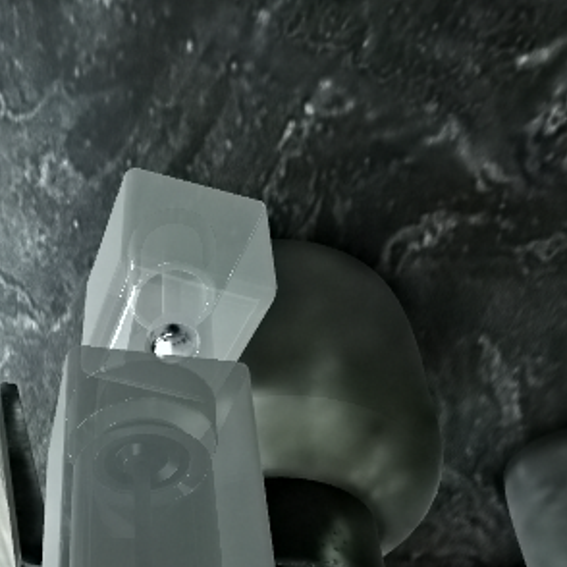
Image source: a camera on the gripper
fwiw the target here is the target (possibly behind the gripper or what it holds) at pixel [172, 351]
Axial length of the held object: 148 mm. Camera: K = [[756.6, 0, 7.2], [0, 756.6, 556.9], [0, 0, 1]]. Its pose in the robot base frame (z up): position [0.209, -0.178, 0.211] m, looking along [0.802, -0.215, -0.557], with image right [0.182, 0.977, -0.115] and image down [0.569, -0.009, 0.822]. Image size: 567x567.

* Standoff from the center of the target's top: 28 mm
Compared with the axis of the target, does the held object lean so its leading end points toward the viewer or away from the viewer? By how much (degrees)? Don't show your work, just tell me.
3° toward
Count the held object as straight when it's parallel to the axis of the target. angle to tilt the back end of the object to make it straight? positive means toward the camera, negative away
+3°
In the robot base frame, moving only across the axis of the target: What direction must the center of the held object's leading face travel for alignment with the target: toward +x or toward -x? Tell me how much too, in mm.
3 mm +x
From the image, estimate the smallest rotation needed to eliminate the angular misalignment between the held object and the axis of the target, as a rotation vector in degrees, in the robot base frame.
[2, -3, 0]
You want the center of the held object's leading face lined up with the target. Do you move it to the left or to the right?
Right
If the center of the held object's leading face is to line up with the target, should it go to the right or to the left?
Right
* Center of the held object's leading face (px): (140, 414)
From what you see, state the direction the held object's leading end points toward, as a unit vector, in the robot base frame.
[-0.06, -0.04, -1.00]
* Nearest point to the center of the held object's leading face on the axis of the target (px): (173, 419)
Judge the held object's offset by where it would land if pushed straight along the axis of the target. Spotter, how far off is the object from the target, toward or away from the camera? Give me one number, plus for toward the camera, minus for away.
+2 mm
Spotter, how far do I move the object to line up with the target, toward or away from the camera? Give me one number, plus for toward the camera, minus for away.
-2 mm
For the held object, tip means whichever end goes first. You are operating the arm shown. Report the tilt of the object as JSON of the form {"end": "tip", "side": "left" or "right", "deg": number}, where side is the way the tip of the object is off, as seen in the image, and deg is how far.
{"end": "tip", "side": "left", "deg": 2}
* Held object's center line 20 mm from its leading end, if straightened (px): (138, 468)
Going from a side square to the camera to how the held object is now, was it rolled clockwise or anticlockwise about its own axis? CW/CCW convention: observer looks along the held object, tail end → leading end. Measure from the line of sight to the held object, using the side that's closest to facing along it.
Clockwise
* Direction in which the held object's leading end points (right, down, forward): [0.07, -0.85, 0.52]
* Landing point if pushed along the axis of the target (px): (141, 346)
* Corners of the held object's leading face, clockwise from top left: (68, 341), (252, 361), (198, 473), (46, 458)
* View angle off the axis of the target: 40°
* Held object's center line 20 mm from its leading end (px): (141, 471)
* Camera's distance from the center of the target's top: 24.1 cm
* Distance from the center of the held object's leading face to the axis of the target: 9 mm
